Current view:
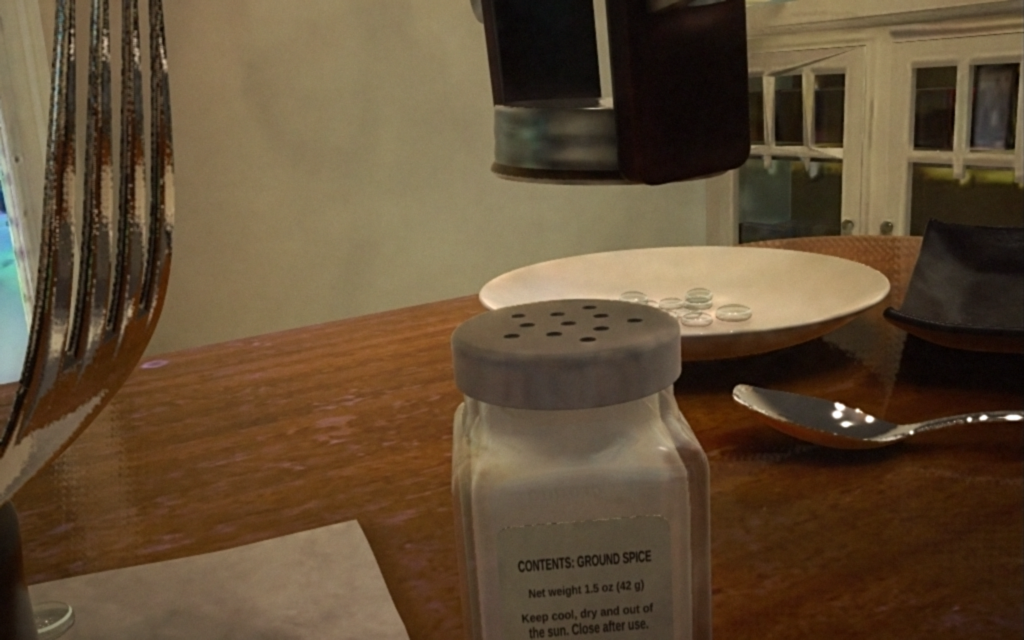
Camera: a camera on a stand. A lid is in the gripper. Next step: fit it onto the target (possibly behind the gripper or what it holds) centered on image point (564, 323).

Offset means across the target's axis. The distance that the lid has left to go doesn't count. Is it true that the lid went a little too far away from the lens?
Yes
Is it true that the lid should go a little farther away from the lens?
No
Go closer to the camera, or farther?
Closer.
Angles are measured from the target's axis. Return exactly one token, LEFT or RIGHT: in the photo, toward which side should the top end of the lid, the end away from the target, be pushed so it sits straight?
LEFT
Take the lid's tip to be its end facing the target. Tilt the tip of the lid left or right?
Right
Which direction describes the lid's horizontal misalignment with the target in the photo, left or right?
Right
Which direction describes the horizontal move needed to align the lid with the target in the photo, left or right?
Left
